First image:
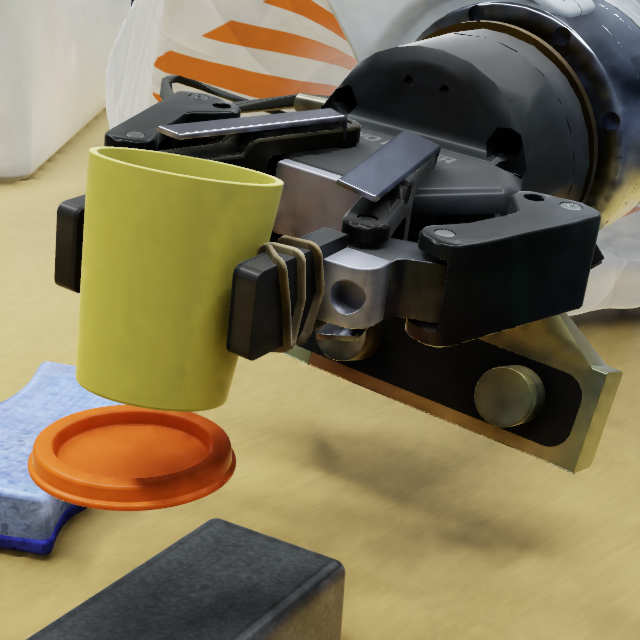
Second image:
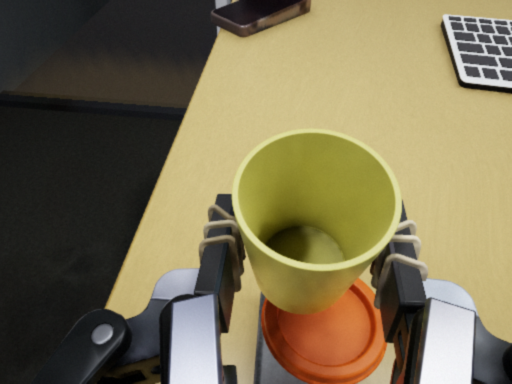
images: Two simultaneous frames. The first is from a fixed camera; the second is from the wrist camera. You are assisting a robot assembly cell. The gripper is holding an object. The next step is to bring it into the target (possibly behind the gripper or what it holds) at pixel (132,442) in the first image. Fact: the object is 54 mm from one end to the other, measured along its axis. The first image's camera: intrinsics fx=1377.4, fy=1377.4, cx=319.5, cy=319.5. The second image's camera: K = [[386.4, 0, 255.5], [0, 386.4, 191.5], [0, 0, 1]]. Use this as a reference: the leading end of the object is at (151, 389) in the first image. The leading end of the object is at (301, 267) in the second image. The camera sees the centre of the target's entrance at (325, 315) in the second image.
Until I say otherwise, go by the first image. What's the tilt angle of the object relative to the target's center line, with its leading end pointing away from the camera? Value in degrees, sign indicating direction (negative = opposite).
-7.7
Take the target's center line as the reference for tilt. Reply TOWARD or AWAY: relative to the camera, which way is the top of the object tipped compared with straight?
AWAY
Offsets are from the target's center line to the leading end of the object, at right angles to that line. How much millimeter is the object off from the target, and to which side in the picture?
4.5 mm to the right
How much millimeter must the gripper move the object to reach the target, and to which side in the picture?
4.5 mm to the left
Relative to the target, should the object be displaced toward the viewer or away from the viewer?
Away from the viewer
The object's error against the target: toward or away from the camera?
Toward
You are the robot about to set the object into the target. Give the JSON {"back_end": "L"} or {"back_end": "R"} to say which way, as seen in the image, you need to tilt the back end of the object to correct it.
{"back_end": "L"}
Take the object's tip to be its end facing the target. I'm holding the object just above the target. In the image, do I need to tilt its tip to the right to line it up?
Yes
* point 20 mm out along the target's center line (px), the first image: (133, 368)
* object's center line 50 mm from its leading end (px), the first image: (184, 181)
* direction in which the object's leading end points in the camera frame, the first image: [-0.18, 0.96, 0.19]
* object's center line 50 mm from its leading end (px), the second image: (314, 198)
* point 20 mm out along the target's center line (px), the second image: (334, 289)
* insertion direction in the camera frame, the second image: [-0.02, 0.69, 0.72]
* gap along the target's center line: 20.5 mm
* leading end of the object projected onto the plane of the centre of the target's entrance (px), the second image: (296, 294)
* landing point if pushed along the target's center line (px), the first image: (150, 467)
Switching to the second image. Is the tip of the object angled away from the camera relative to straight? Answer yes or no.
yes
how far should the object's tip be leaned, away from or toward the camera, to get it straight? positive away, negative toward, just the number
-11.2°
